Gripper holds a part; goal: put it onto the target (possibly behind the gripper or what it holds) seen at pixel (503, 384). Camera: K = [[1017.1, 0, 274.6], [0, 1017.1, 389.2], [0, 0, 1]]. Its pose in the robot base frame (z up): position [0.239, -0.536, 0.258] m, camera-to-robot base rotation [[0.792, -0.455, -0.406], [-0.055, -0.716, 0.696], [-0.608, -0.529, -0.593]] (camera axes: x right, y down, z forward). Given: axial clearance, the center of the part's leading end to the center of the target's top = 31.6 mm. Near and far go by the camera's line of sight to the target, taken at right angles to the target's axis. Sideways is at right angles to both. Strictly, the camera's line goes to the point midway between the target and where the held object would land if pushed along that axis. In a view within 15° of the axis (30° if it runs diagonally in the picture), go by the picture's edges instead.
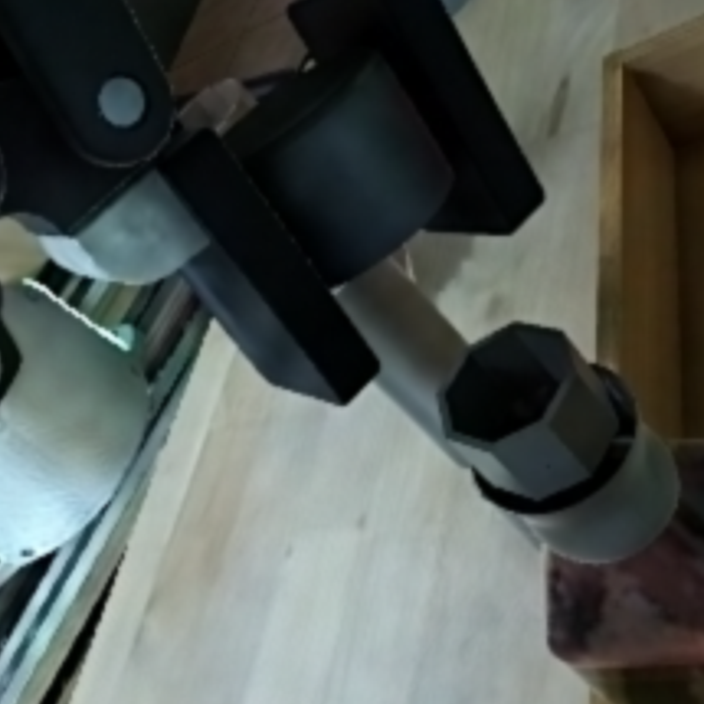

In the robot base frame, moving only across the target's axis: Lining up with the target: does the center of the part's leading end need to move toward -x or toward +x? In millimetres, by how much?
+x, 2.1 mm
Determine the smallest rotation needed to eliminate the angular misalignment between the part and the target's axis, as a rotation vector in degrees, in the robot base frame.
[16, -2, 0]
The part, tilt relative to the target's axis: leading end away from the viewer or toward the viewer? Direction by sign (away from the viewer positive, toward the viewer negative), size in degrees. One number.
-14.6
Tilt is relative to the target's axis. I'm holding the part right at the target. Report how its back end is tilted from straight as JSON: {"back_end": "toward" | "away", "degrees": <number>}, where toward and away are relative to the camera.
{"back_end": "away", "degrees": 14.6}
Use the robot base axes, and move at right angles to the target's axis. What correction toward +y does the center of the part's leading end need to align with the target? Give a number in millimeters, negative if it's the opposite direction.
-5.6
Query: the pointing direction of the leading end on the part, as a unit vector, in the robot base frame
[-0.03, -0.27, -0.96]
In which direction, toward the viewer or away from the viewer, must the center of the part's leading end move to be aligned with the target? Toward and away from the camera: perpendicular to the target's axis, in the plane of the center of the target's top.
toward
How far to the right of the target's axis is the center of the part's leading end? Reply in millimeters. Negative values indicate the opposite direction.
-0.2
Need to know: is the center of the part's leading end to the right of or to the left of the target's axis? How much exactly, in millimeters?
left, 0.2 mm
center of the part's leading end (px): (362, 229)
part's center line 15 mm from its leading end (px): (295, 133)
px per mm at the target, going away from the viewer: 5.1
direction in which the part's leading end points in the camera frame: [0.58, 0.72, 0.39]
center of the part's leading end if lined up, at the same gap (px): (381, 248)
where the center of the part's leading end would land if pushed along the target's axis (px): (482, 364)
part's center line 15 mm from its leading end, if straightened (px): (291, 151)
